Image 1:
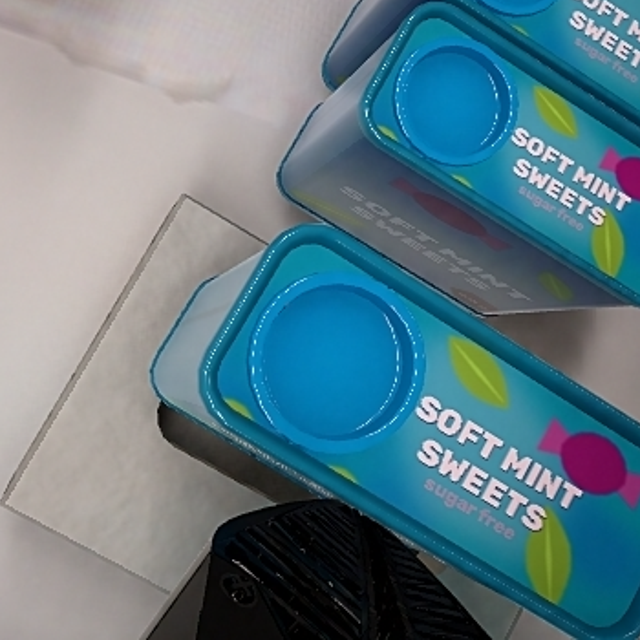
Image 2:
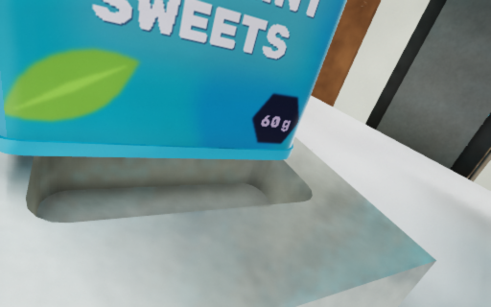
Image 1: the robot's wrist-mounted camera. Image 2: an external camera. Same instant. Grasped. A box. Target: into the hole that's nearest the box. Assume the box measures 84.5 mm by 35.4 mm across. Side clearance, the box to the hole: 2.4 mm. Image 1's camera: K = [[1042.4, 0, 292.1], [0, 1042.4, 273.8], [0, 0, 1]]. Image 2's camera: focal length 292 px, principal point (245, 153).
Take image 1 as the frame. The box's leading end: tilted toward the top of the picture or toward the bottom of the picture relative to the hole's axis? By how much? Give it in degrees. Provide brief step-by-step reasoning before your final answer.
Leading end at (318, 412)
50 mm back along its center line: (375, 422)
If it were straight, that would be at (374, 429)
The difference has a component of 6.1 px toward the top of the picture
At about 4.96 px/mm, that's 6.1 / 4.96 = 1.2 mm
Its rear end leans asin(1.2 / 50) = 1° that way, so its leading end points toward the bottom of the picture
=> 1° down

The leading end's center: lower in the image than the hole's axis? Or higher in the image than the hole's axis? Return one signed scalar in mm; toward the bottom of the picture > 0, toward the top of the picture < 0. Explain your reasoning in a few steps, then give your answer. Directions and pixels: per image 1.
Leading end at (318, 412), hole at (330, 444)
Gap along the axis ≈ 12.6 mm
Pushed straight in, it lands at (307, 408)
Its miss has a component of 36.1 px toward the top of the picture
Scale that way ≈ 3.84 px/mm
Offset = 36.1 / 3.84 = 9.4 mm
=> -9.4

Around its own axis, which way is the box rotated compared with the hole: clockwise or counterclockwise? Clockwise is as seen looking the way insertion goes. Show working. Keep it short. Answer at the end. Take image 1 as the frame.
Across its leading end, its midline runs from (282, 474) to (353, 351)
Matched to the hole, that would run from (284, 475) to (351, 350)
So it's rolled about 2° clockwise
=> clockwise

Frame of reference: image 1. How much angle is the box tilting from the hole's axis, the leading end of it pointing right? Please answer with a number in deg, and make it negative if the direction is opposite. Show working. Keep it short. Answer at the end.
Leading end at (318, 412)
50 mm back along its center line: (375, 422)
If it were straight, that would be at (374, 429)
The difference has a component of 1.5 px right
At about 4.74 px/mm, that's 1.5 / 4.74 = 0.3 mm
Its rear end leans asin(0.3 / 50) = 0° that way
=> 0
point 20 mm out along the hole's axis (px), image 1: (349, 452)
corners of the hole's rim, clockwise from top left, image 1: (221, 292), (504, 458), (435, 592), (143, 429)
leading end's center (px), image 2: (165, 129)
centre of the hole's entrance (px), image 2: (191, 170)
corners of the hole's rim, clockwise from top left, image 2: (37, 136), (269, 145), (322, 200), (20, 227)
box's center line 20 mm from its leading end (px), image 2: (175, 67)
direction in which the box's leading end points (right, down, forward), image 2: [-0.27, 0.86, 0.43]
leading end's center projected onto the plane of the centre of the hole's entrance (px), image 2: (159, 162)

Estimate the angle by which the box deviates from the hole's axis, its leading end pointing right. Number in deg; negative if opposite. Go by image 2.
1
